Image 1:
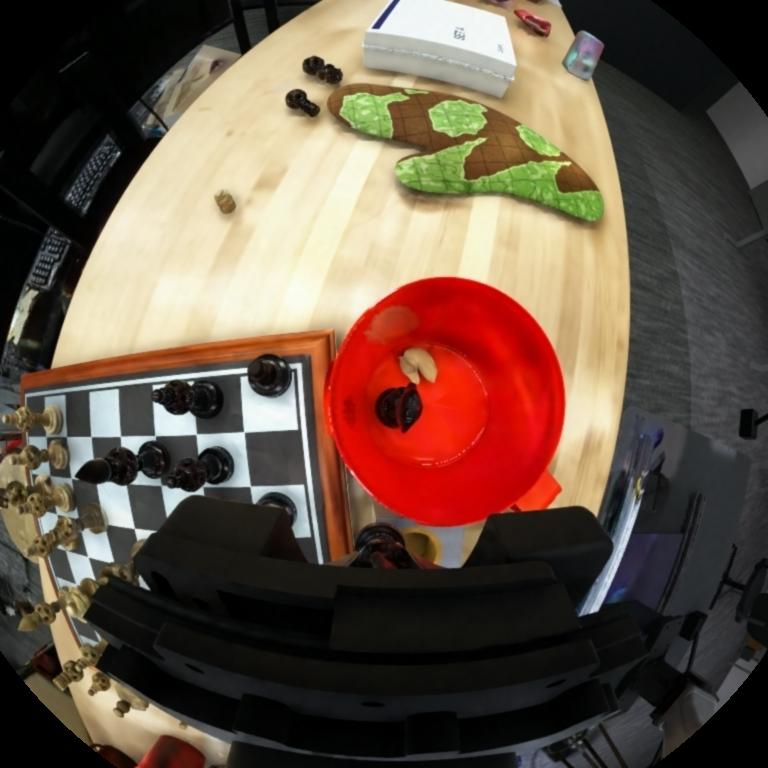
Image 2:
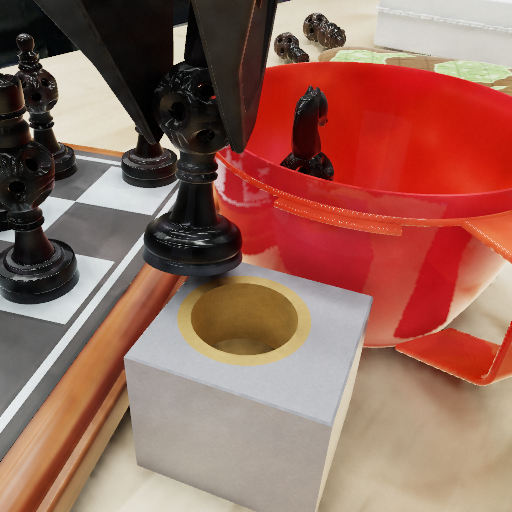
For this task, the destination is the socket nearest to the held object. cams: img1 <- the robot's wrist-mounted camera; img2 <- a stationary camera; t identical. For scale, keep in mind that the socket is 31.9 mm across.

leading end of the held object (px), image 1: [379, 546]
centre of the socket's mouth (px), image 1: [412, 554]
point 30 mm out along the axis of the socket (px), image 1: [421, 575]
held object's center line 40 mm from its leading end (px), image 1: [382, 562]
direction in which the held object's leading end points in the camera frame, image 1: [-0.05, 0.30, 0.95]
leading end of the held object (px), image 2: [193, 256]
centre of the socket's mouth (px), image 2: [244, 316]
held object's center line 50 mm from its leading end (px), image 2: [199, 90]
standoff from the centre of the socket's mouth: 8.9 mm
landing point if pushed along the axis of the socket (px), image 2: [193, 278]
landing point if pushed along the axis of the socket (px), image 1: [378, 541]
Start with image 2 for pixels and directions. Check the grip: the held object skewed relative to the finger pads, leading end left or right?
left
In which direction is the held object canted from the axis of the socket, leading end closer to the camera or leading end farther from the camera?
closer
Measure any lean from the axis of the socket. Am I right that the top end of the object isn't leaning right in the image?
No
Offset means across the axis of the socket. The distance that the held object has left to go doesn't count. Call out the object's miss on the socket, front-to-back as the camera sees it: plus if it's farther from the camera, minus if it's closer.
+18.1 mm
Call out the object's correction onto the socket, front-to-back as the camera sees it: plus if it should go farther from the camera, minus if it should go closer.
-18.1 mm
